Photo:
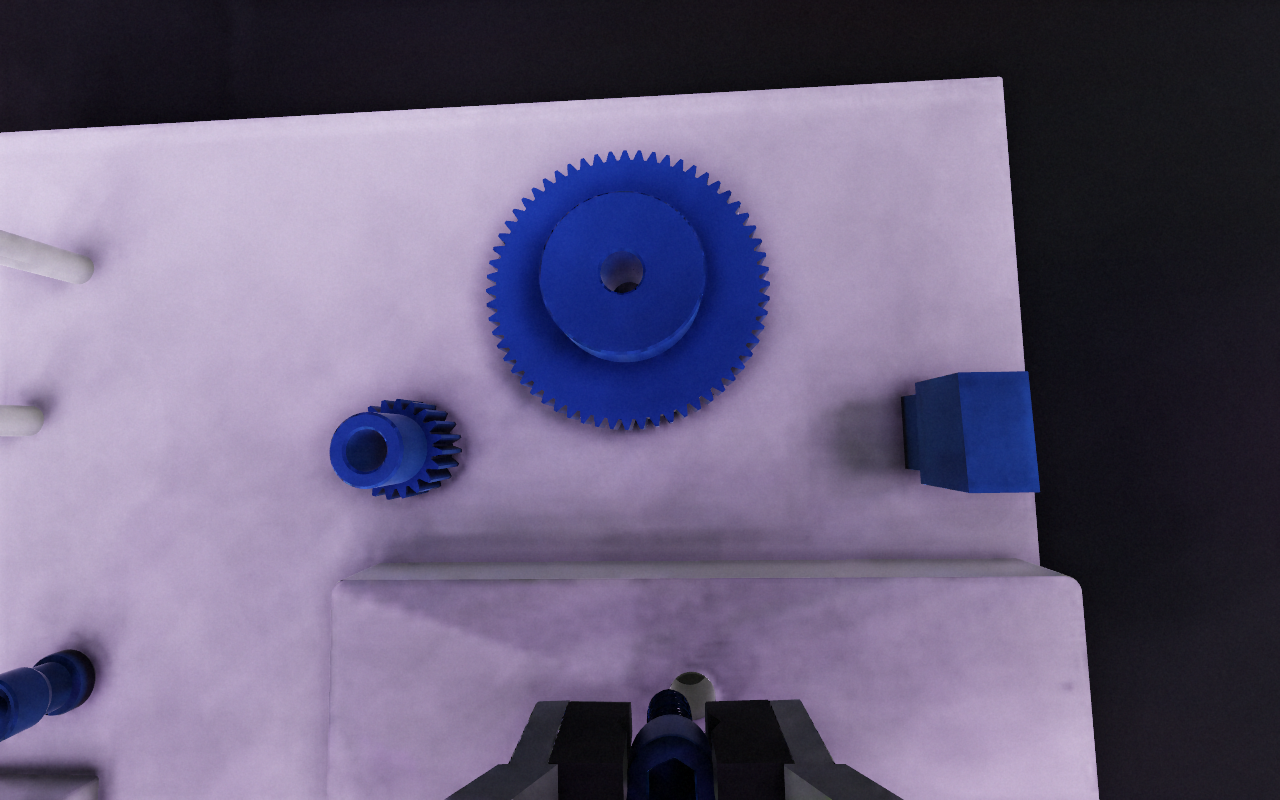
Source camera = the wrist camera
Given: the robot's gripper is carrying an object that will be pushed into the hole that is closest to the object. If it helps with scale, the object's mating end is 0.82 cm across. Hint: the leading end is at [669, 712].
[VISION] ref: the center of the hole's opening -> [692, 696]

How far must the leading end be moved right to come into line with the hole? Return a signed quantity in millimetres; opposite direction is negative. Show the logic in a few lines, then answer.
Leading end at [669, 712], hole at [692, 696]
Gap along the axis ≈ 5.1 mm
Pushed straight in, it lands at [669, 697]
Its miss has a component of 23.4 px left
Scale that way ≈ 5.06 px/mm
Offset = 23.4 / 5.06 = 4.6 mm
Answer: 4.6
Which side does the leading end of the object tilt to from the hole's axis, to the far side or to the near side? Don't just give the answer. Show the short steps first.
If it were straight, the object would be seen about 28° from end-on
It's seen about 19° from end-on
Its rear end leans 28 - 19 = 9° to the near side, so its leading end points to the far side
Answer: far side
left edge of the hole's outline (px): [669, 696]
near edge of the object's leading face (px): [667, 687]
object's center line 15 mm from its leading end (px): [669, 748]
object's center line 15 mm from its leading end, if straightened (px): [669, 765]
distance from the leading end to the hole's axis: 4.6 mm
